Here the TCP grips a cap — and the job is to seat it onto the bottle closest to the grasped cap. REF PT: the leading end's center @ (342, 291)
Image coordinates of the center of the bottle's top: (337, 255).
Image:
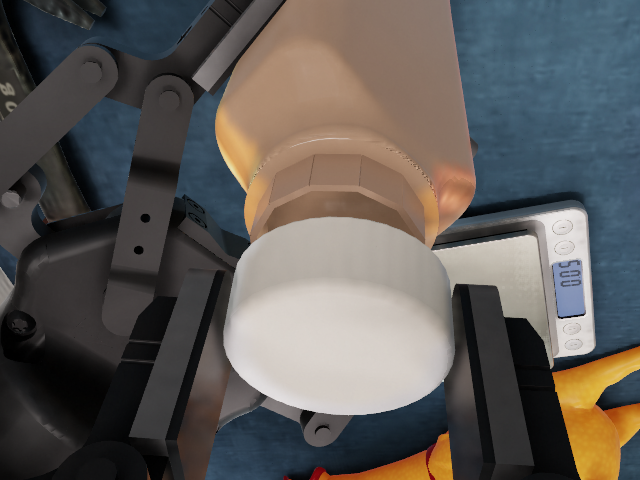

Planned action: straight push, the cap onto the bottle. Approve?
No. Tilt the cap's back end 7° closer to the camera, pivoting on its leading end. Shift the cap 1.6 mm left. Then push it straight on.
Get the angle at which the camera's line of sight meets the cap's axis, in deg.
52
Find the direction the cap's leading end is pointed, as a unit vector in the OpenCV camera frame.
[0.08, -0.74, 0.67]
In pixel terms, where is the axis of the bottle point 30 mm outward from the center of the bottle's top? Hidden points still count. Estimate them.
(325, 375)
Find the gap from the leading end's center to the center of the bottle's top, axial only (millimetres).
9.7
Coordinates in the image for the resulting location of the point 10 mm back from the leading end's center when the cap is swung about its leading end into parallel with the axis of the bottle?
(338, 330)
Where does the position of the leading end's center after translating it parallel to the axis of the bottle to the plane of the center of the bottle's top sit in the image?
(345, 256)
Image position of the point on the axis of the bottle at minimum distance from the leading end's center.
(333, 289)
